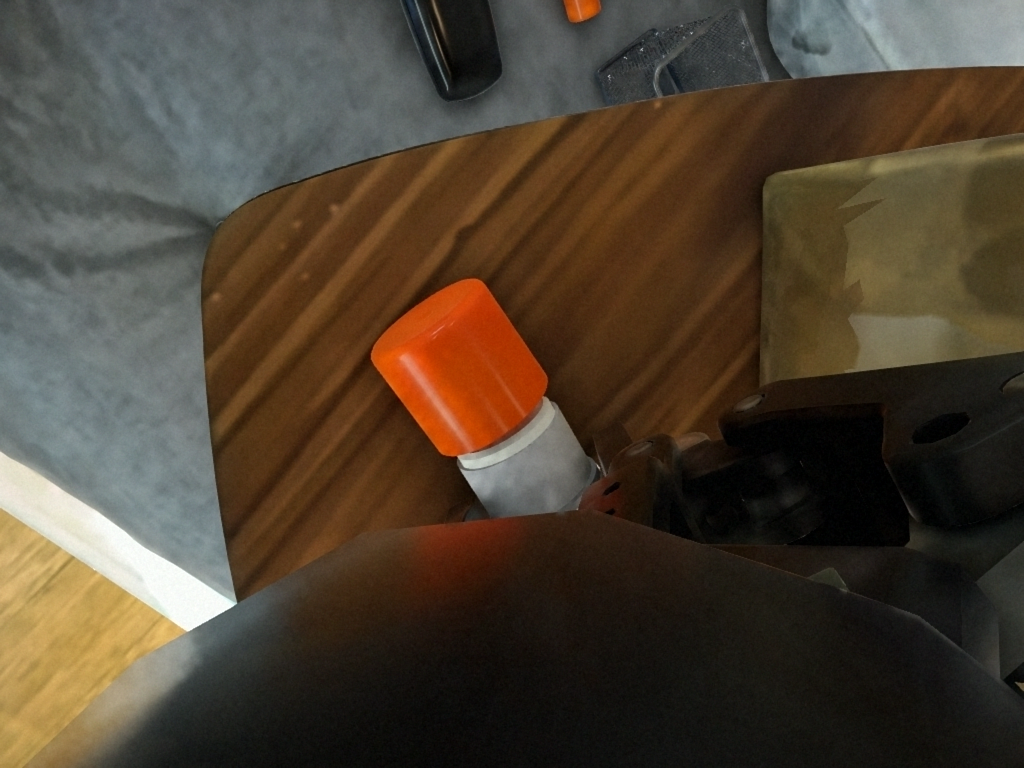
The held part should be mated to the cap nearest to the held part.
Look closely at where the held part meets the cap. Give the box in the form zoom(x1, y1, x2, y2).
zoom(410, 360, 590, 540)
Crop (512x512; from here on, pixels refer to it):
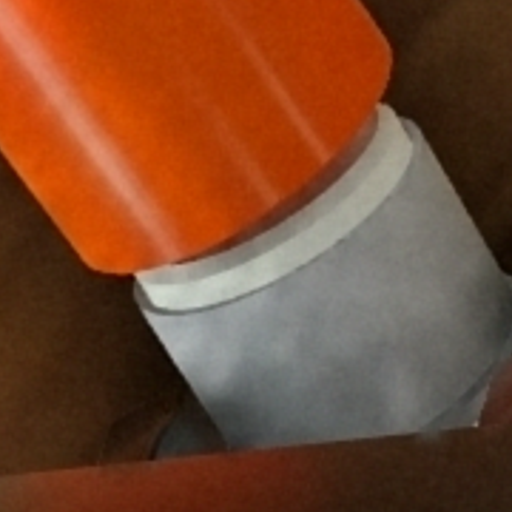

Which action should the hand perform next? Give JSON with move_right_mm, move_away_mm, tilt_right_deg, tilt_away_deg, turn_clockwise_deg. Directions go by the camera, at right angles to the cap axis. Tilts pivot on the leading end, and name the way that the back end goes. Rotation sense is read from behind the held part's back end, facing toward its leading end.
{"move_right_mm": 0.1, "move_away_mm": 0.1, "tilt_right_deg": 4, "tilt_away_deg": 2, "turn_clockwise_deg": 0}

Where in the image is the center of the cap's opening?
(236, 149)

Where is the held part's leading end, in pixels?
(254, 177)

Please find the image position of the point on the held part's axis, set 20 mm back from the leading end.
(385, 388)

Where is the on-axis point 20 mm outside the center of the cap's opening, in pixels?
(380, 349)

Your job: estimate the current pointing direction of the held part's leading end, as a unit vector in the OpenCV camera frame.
[-0.49, -0.82, -0.30]

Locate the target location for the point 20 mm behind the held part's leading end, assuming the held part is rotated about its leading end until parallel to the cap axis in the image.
(398, 375)

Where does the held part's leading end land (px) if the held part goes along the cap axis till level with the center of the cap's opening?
(235, 150)
